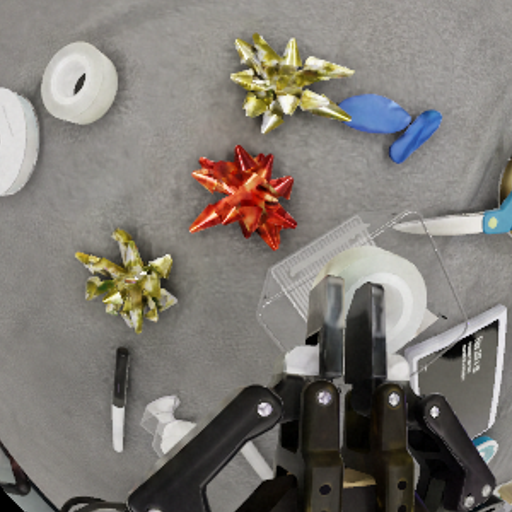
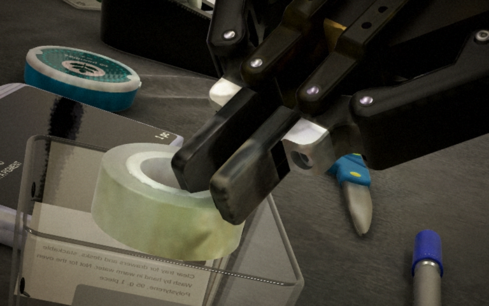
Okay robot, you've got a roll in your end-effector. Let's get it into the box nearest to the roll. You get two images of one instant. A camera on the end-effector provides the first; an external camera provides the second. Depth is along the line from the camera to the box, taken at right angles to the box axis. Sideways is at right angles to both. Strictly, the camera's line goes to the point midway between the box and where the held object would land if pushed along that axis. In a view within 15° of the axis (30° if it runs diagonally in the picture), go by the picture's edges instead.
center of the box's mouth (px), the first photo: (381, 327)
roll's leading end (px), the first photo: (361, 297)
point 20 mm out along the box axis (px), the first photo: (397, 345)
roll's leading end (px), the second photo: (165, 224)
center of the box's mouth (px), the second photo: (158, 203)
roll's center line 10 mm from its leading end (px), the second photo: (172, 198)
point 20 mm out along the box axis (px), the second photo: (171, 153)
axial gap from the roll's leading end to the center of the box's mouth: 2.5 mm
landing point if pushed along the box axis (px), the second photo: (163, 231)
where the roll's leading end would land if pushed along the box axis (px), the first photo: (359, 295)

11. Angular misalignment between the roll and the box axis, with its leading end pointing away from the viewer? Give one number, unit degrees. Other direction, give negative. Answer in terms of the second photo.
3

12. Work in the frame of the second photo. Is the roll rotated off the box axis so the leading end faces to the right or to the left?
right

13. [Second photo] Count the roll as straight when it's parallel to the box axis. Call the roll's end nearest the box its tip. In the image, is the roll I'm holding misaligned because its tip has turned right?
Yes

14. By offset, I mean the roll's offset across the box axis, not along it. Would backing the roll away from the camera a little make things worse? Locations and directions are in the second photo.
No

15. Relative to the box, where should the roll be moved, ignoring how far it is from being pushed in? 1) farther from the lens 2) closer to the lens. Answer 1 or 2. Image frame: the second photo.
1

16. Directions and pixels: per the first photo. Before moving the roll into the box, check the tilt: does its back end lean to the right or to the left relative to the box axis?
right

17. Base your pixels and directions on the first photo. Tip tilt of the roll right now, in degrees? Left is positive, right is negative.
+2°
